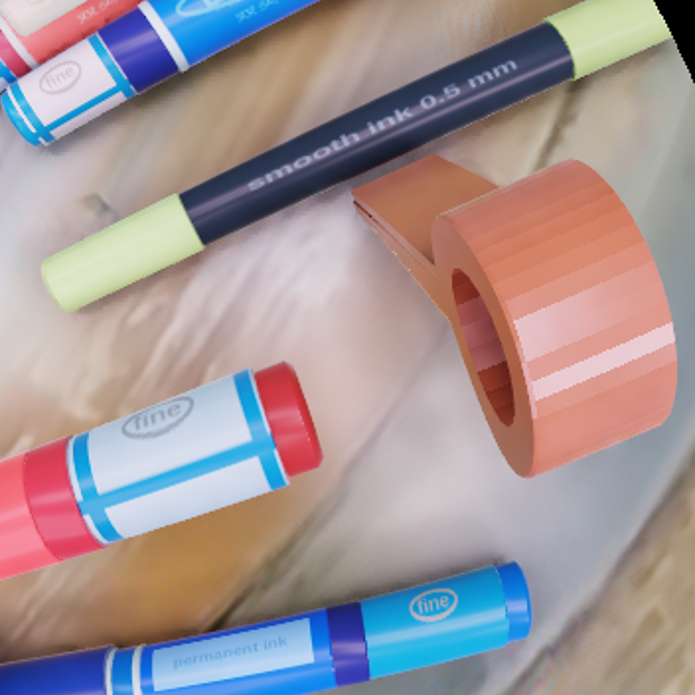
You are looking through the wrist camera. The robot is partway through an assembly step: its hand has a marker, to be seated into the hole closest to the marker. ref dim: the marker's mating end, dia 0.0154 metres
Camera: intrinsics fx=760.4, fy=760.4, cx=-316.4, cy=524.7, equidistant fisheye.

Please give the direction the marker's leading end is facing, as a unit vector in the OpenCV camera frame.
[0.62, -0.28, -0.73]
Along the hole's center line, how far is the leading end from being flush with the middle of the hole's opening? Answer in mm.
26.9 mm
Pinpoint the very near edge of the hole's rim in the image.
(500, 340)
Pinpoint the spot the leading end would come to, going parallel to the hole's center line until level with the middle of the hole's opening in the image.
(487, 340)
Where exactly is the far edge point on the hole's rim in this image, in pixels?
(469, 352)
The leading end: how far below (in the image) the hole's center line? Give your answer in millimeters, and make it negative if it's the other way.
-0.5
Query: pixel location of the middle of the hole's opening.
(483, 347)
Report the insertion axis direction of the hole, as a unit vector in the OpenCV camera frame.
[0.62, -0.28, -0.73]
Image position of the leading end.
(309, 410)
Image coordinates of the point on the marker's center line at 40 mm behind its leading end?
(48, 505)
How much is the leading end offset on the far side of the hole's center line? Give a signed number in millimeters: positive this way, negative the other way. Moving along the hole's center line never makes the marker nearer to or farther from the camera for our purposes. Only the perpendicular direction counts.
-3.7
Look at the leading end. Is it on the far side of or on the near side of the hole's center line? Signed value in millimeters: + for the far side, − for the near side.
-3.7
